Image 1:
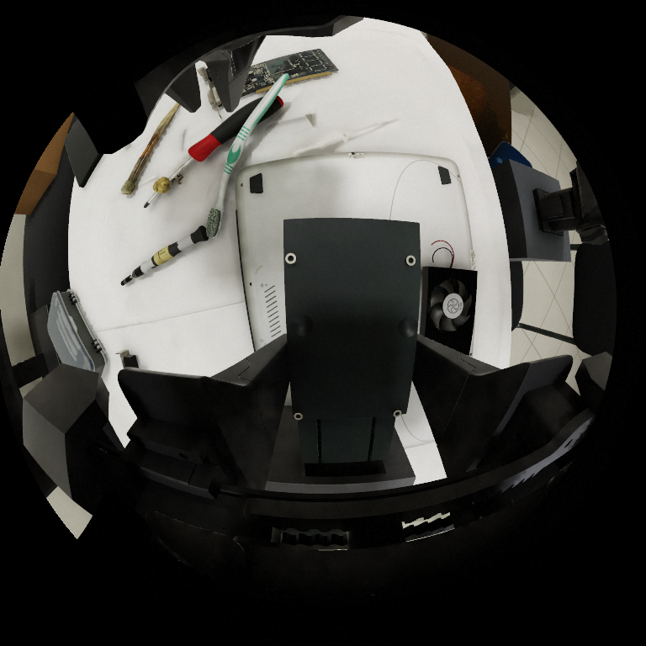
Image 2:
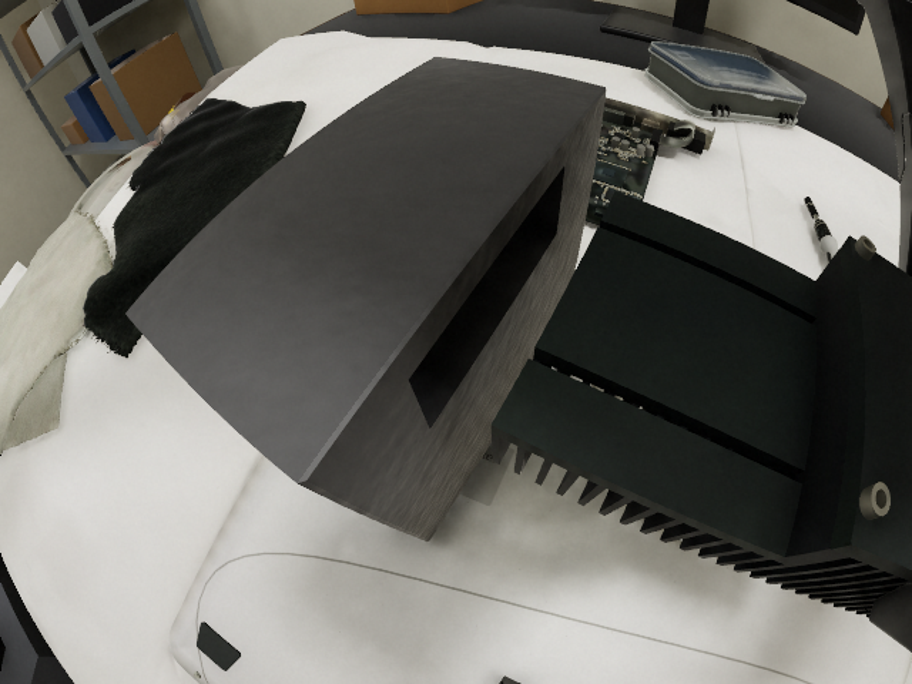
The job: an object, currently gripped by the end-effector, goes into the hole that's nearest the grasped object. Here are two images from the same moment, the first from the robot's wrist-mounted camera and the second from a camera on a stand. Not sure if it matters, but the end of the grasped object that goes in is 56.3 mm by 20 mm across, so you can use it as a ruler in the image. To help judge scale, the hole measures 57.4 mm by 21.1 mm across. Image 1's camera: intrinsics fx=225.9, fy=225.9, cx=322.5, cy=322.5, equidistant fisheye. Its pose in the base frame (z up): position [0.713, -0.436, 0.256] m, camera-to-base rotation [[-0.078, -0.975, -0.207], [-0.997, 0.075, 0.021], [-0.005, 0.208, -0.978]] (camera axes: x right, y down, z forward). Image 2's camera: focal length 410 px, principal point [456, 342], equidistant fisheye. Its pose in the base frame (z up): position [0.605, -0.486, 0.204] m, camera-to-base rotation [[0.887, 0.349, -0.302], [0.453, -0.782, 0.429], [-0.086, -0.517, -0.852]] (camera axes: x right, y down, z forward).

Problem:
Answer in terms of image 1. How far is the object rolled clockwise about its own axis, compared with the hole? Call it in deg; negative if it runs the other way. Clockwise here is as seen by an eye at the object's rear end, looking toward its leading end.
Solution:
0
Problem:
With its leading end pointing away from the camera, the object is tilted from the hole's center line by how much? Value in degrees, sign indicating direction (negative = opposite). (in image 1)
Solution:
1
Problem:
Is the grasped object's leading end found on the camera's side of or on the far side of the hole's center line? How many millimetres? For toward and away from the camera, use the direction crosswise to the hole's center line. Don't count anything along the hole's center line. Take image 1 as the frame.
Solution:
1.6 mm to the far side
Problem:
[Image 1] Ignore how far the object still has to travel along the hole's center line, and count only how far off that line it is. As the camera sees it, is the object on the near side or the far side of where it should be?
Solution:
the far side
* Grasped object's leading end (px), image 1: [344, 452]
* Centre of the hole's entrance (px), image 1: [343, 465]
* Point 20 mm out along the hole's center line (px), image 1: [345, 446]
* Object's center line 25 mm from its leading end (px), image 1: [345, 424]
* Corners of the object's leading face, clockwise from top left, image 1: [303, 443], [381, 440], [387, 459], [301, 462]
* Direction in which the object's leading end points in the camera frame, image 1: [0.01, 0.98, 0.22]
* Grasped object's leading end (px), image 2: [563, 315]
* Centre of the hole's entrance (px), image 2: [504, 285]
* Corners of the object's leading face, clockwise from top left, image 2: [615, 191], [600, 255], [492, 461], [490, 424]
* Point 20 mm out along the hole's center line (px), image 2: [601, 327]
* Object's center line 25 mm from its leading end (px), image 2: [684, 368]
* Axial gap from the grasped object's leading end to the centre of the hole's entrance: 12.4 mm
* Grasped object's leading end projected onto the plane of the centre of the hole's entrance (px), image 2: [504, 290]
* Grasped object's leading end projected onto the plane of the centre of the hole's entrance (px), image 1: [343, 463]
